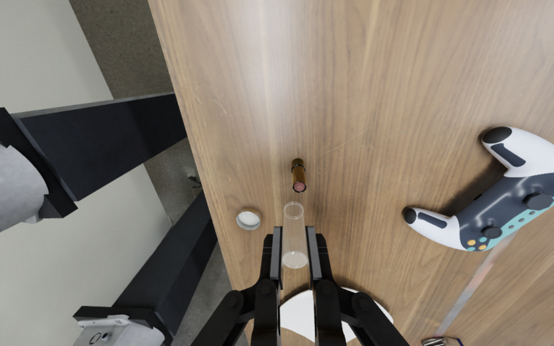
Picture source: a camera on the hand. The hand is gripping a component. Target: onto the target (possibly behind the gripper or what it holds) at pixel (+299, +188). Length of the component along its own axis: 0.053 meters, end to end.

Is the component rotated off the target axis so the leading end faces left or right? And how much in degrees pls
0 degrees
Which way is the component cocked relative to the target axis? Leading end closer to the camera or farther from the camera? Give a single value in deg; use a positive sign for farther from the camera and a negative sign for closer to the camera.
-1
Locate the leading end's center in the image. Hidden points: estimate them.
x=293, y=209
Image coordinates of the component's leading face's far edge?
x=294, y=216
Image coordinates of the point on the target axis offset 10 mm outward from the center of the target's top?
x=300, y=194
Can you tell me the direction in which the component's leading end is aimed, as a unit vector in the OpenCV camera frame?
[0.06, -0.49, 0.87]
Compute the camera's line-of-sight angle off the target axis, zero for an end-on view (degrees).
33
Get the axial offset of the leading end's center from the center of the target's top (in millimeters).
32.1
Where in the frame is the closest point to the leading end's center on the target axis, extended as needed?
x=301, y=208
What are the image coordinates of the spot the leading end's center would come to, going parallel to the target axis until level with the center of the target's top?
x=293, y=190
